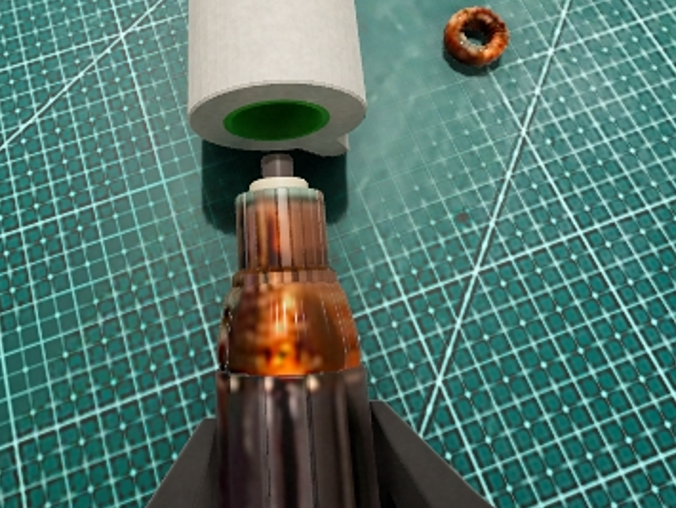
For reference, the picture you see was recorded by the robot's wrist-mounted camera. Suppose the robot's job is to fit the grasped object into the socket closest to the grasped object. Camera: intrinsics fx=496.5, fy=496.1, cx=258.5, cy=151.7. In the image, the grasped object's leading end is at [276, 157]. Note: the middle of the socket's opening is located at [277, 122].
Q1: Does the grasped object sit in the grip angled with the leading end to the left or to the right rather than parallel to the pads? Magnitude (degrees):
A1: Right, 0.1°

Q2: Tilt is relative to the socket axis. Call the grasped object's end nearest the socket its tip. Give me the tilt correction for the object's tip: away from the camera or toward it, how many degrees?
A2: Away from the camera, 1.7°

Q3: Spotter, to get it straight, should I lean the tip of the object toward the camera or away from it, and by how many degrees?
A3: Away from the camera, 1.7°

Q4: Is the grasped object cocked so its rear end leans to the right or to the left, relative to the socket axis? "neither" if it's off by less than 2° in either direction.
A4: neither

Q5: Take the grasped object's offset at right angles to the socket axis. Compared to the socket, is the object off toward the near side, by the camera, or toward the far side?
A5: Toward the far side, 3.0 mm.

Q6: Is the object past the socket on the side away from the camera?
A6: Yes

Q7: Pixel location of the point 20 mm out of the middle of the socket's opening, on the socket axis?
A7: [282, 210]

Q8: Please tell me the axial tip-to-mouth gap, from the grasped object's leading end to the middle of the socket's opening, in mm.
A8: 7.2 mm

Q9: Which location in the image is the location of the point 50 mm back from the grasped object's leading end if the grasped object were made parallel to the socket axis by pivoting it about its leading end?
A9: [290, 404]

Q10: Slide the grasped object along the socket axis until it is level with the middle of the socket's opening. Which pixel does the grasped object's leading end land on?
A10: [275, 127]
